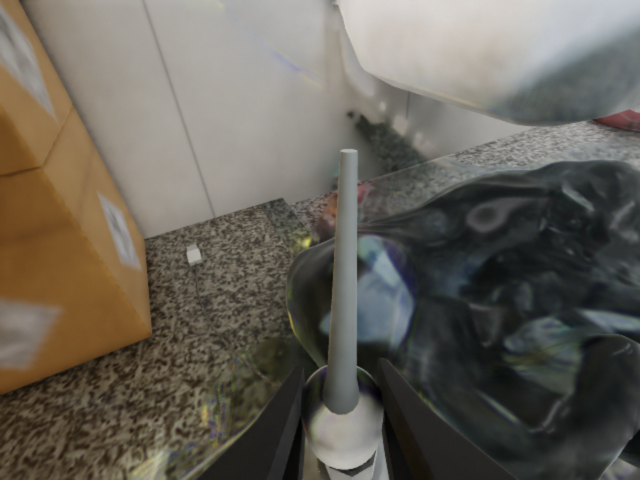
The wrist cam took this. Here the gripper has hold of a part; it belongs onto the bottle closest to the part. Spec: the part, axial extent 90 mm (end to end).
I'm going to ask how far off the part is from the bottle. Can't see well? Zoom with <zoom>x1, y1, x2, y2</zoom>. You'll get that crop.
<zoom>220, 190, 510, 480</zoom>
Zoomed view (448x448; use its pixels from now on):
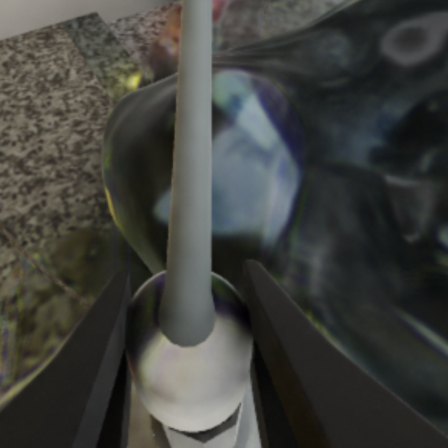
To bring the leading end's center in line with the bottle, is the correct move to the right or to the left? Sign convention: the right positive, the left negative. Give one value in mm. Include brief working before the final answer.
Leading end at x=189, y=362, bottle at x=199, y=389
Gap along the axis ≈ 7.6 mm
Pushed straight on, it lands at x=190, y=376
Its miss has a component of 7.9 px to the left
Scale that way ≈ 4.48 px/mm
Offset = 7.9 / 4.48 = 1.8 mm
So: 1.8
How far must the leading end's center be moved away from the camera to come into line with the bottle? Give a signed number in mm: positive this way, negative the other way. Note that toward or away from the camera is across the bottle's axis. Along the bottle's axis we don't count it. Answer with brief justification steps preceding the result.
Leading end at x=189, y=362, bottle at x=199, y=389
Gap along the axis ≈ 7.6 mm
Pushed straight on, it lands at x=190, y=376
Its miss has a component of 12.4 px further from the camera
Scale that way ≈ 4.94 px/mm
Offset = 12.4 / 4.94 = 2.5 mm
So: -2.5
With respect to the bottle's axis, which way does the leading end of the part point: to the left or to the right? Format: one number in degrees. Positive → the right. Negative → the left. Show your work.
Leading end at x=189, y=362
50 mm back along its center line: x=182, y=240
If it were straight, that would be at x=181, y=225
The difference has a component of 0.0 px to the left
At about 6.59 px/mm, that's 0.0 / 6.59 = 0.0 mm
Its rear end leans asin(0.0 / 50) = 0° that way
So: 0
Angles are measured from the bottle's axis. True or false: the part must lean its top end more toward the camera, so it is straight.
False
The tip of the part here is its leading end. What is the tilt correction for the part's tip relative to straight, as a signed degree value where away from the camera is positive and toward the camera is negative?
-3°
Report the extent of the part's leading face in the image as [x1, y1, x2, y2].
[132, 304, 248, 431]
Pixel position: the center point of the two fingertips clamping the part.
x=186, y=289
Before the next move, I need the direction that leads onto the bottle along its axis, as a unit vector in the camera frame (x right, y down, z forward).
[0.07, 0.78, 0.62]
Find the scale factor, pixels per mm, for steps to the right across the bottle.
4.5
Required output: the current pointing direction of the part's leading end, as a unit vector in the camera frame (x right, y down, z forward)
[0.07, 0.74, 0.66]
